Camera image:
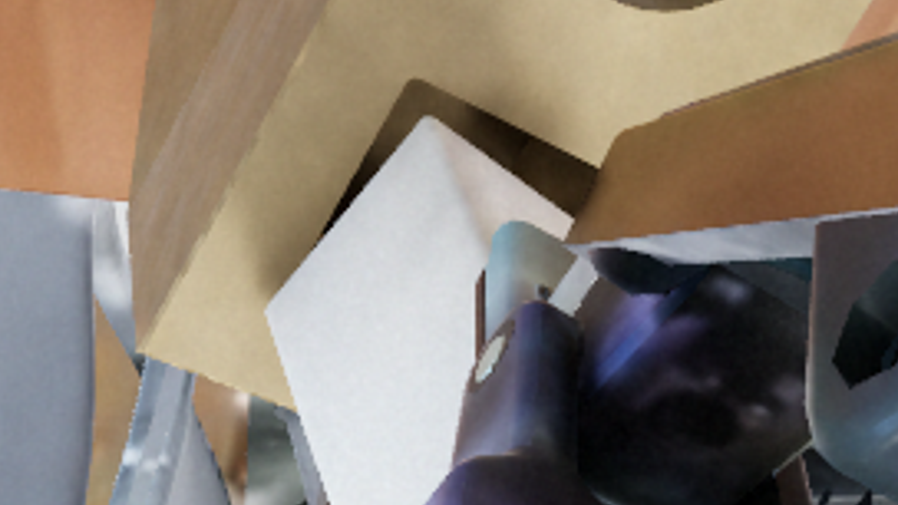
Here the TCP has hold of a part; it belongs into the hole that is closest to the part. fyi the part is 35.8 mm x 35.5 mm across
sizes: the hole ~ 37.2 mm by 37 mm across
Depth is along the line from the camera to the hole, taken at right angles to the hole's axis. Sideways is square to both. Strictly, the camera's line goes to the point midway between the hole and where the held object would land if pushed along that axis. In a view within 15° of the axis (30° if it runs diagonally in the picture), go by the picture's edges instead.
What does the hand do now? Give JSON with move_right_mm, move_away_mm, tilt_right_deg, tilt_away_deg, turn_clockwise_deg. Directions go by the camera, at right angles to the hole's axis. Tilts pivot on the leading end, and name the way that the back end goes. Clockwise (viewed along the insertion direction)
{"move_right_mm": 4.3, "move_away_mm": -1.6, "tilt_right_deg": 3, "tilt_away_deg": 0, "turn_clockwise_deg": -9}
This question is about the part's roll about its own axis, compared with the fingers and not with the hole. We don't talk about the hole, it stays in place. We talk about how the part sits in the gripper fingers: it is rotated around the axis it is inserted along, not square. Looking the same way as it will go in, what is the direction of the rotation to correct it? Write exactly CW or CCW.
CCW
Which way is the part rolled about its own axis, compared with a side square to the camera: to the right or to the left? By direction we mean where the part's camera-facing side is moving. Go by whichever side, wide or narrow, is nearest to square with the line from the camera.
left
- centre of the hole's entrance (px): (458, 245)
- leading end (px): (442, 279)
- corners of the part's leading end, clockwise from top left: (426, 109), (619, 251), (456, 430), (258, 309)
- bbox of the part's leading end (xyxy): [258, 109, 619, 430]
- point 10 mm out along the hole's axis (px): (477, 277)
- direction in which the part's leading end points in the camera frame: [-0.18, -0.42, 0.89]
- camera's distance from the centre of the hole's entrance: 18.6 cm
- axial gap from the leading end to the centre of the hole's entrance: 3.3 mm
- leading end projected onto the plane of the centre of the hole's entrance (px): (436, 269)
